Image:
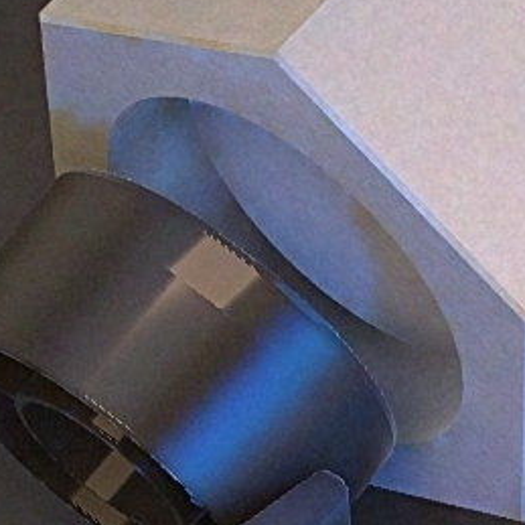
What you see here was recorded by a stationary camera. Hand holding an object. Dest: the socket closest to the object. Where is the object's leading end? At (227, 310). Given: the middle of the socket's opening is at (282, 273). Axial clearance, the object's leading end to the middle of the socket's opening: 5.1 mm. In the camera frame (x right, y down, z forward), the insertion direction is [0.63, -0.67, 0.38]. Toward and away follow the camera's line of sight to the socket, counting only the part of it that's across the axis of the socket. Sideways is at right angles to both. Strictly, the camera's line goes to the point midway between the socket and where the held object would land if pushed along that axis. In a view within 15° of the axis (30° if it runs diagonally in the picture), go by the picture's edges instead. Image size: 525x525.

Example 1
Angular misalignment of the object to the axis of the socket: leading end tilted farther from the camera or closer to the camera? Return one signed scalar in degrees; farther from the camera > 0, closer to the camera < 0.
-10

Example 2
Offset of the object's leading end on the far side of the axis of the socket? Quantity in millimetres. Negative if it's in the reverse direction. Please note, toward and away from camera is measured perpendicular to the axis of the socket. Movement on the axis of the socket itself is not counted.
5

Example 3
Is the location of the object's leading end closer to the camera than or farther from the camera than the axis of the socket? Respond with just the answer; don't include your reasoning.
farther

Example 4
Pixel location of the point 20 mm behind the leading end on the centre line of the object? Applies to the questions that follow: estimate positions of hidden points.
(113, 449)

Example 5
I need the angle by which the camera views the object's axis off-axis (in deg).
74 deg

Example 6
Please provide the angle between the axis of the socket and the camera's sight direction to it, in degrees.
64 deg

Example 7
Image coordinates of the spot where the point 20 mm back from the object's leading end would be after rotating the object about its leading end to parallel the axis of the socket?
(110, 432)

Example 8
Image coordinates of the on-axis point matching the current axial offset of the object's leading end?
(252, 304)

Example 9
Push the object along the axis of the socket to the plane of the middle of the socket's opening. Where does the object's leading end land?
(257, 279)
